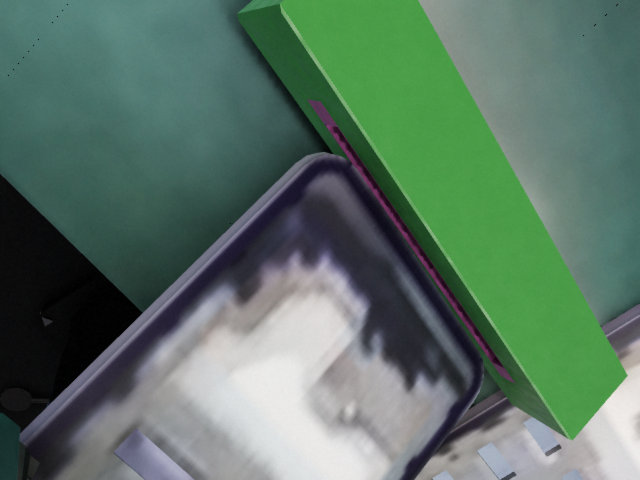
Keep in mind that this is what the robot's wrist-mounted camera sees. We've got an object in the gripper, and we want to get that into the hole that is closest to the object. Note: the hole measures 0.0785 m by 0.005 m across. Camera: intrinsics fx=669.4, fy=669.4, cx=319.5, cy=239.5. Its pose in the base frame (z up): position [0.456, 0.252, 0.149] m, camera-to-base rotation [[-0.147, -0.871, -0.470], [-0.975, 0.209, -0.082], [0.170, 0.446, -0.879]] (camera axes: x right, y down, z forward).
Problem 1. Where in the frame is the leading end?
(419, 266)

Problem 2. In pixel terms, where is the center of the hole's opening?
(424, 259)

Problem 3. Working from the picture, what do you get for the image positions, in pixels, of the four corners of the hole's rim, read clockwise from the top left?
(325, 125), (337, 127), (504, 368), (491, 361)

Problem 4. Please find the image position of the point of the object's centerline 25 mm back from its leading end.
(349, 348)

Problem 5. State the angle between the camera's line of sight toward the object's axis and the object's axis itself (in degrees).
68

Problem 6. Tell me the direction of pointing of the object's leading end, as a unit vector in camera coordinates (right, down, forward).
[0.65, -0.69, 0.31]

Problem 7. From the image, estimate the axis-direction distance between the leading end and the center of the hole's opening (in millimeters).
2

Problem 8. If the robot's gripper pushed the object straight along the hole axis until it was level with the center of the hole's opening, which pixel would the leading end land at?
(425, 260)

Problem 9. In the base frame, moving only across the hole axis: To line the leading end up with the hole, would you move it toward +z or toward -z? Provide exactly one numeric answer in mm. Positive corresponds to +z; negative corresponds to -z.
0

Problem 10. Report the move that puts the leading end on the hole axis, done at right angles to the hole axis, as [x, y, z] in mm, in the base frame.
[0.1, 0.2, -0.4]

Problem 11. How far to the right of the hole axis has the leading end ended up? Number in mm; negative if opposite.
0

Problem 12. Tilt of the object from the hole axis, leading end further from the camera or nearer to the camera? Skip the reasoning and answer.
Further

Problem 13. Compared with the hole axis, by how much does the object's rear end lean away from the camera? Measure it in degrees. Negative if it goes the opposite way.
-7

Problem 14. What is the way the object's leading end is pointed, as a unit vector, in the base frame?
[0.36, -0.81, -0.47]

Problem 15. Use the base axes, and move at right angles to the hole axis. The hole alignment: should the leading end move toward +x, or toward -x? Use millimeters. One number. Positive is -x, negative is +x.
0
